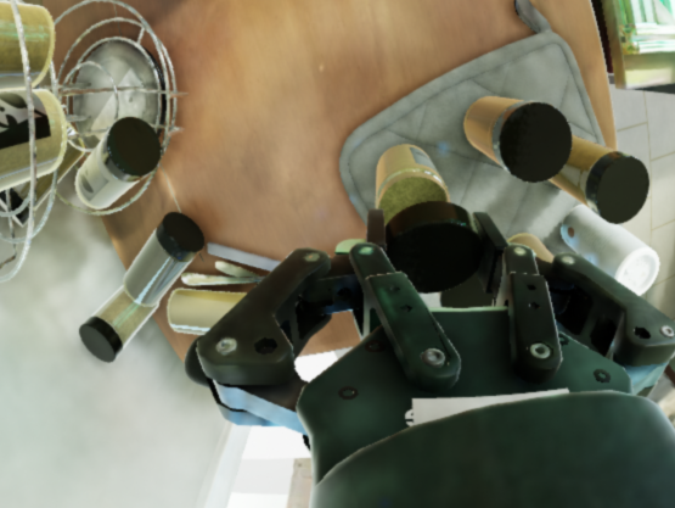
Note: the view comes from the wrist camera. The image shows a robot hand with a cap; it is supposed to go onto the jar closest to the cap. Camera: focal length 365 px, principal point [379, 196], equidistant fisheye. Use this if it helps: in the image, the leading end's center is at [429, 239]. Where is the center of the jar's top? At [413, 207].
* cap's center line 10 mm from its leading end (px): [433, 255]
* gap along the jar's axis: 4.29 cm
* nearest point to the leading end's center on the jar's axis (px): [421, 240]
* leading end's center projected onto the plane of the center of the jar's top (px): [420, 206]
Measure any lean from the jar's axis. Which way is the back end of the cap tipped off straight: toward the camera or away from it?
The back end is tipped away from the camera.
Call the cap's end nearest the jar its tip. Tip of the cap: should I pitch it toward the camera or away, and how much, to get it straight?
Away, 18°
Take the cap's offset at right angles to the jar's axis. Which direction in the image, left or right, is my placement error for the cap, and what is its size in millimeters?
Right, 3.7 mm
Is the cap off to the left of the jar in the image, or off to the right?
It's off to the right.
